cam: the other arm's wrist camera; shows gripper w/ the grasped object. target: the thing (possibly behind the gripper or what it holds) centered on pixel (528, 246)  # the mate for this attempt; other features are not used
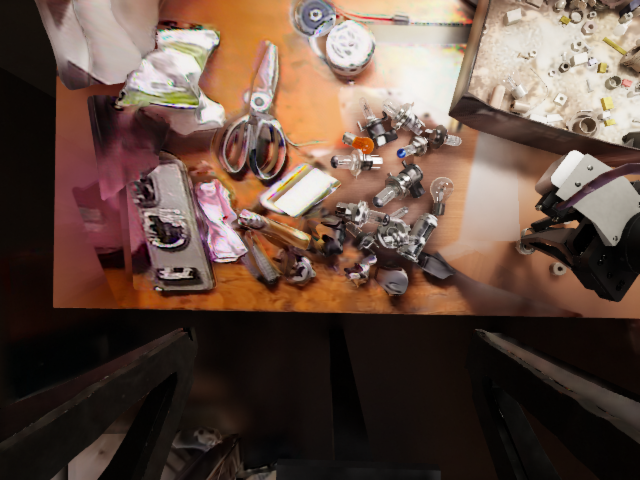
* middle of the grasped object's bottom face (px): [527, 235]
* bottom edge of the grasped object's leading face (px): [528, 242]
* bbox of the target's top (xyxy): [519, 237, 536, 254]
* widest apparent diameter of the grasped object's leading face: 14 px
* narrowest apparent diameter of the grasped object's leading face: 13 px
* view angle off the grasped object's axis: 36.7 degrees
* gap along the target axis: 3.0 mm
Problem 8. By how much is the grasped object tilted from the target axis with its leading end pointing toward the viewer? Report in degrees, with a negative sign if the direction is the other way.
1.5
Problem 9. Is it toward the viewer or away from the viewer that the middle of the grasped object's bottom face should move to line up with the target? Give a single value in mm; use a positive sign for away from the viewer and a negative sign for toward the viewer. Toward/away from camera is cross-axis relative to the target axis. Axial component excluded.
2.2
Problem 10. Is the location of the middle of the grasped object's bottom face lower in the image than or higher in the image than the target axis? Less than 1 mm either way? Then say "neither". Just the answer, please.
higher
